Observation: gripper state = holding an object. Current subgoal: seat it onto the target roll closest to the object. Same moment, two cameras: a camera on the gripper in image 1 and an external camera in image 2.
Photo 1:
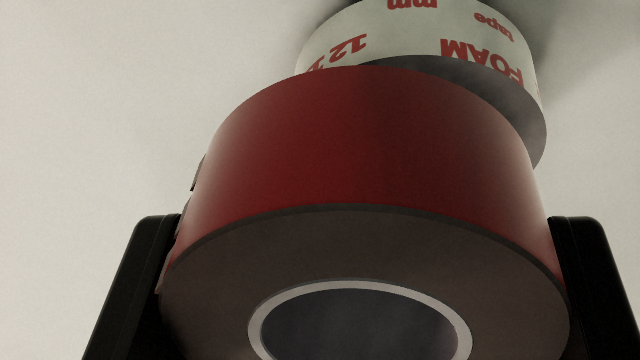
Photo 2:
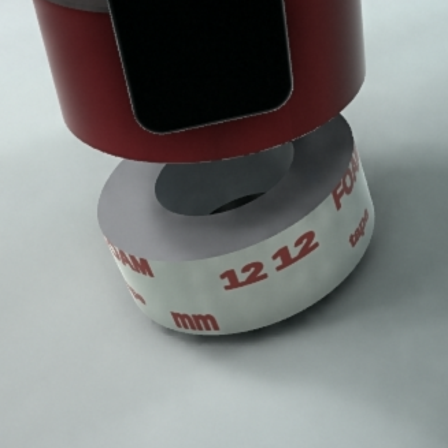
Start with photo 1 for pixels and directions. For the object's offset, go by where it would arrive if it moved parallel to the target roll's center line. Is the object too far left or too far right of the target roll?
left
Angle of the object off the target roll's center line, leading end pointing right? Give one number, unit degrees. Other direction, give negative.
-1
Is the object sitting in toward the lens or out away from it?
in
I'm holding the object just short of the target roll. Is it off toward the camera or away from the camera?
It's off toward the camera.
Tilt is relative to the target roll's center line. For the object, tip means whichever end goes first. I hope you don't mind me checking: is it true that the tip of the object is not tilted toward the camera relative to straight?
Yes
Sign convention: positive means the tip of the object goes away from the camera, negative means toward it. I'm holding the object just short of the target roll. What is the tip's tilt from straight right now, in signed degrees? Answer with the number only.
9
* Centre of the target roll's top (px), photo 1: [410, 152]
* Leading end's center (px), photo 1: [361, 201]
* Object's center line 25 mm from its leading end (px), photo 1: [356, 340]
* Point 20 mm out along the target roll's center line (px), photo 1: [412, 250]
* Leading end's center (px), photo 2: [214, 78]
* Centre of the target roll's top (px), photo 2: [223, 167]
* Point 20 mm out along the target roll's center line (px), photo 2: [186, 69]
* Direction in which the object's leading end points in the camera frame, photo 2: [0.11, 0.89, 0.44]
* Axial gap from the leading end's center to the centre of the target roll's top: 12.9 mm
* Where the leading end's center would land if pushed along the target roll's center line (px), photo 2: [236, 137]
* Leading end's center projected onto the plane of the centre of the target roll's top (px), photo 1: [364, 140]
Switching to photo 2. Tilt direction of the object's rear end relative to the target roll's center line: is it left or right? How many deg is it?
Right, 9°
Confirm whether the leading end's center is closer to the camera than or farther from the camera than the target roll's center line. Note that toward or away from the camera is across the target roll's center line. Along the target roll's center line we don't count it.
Farther
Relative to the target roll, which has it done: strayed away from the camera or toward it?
away
